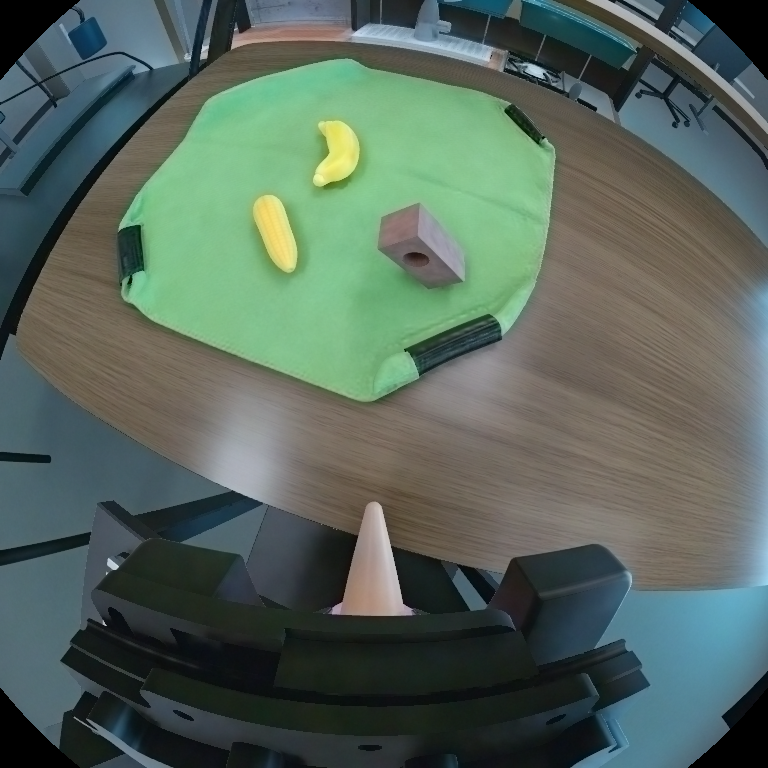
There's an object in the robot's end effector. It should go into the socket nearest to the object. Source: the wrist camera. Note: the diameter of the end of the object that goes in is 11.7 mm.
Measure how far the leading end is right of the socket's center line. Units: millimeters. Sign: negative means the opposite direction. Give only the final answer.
-8.1
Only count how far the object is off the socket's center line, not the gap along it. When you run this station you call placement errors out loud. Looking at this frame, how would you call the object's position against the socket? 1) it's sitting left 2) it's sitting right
1
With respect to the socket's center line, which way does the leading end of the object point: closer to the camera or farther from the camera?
Closer
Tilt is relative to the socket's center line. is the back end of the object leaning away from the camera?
yes
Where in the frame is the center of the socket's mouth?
(415, 259)
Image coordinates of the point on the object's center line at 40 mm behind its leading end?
(372, 591)
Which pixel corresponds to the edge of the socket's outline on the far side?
(414, 266)
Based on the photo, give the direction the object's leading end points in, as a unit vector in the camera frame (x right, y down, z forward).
[0.02, -1.00, 0.09]
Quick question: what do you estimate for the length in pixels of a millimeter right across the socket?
2.2
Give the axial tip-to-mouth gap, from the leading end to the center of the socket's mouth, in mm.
104.4 mm
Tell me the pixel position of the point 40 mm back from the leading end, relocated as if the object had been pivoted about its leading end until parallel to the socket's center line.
(364, 595)
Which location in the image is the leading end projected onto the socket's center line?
(394, 503)
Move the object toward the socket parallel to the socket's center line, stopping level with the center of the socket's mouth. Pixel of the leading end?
(397, 257)
